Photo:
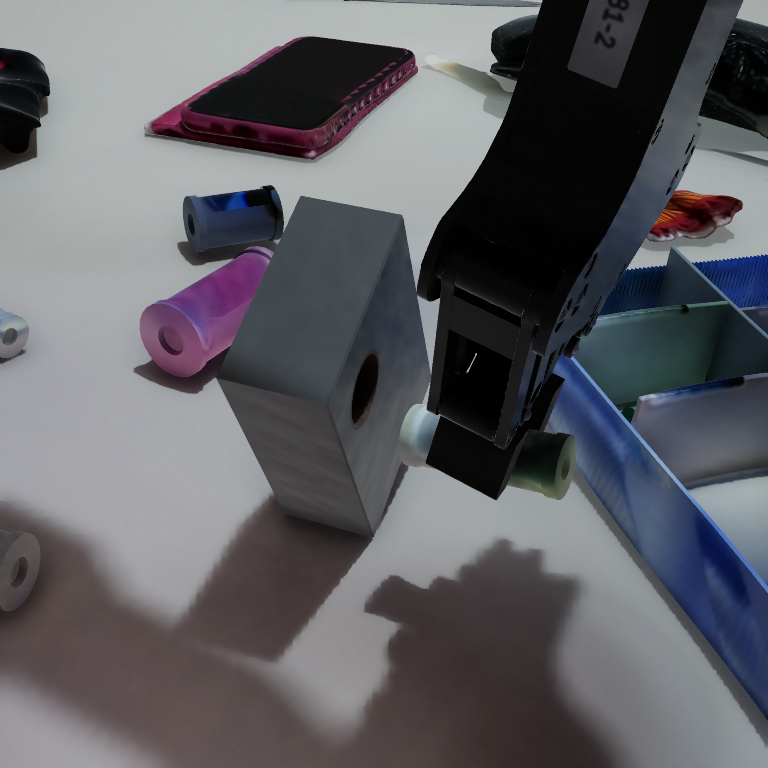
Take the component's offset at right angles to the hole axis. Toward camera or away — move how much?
8.4 mm toward the camera.
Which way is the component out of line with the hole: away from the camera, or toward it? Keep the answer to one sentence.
It is out of line away from the camera.
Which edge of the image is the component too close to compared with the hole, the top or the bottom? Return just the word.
bottom
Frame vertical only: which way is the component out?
Toward the bottom
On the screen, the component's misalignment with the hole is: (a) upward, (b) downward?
(b) downward
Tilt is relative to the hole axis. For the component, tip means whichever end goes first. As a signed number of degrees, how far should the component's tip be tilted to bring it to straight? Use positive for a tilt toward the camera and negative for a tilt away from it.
+10°
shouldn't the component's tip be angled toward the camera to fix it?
yes
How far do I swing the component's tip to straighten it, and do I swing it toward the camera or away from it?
10°, toward the camera
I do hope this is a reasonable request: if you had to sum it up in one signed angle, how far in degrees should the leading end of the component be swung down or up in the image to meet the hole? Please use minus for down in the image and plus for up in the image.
+2°
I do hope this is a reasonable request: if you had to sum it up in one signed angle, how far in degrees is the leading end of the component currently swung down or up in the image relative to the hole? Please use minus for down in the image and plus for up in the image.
-2°
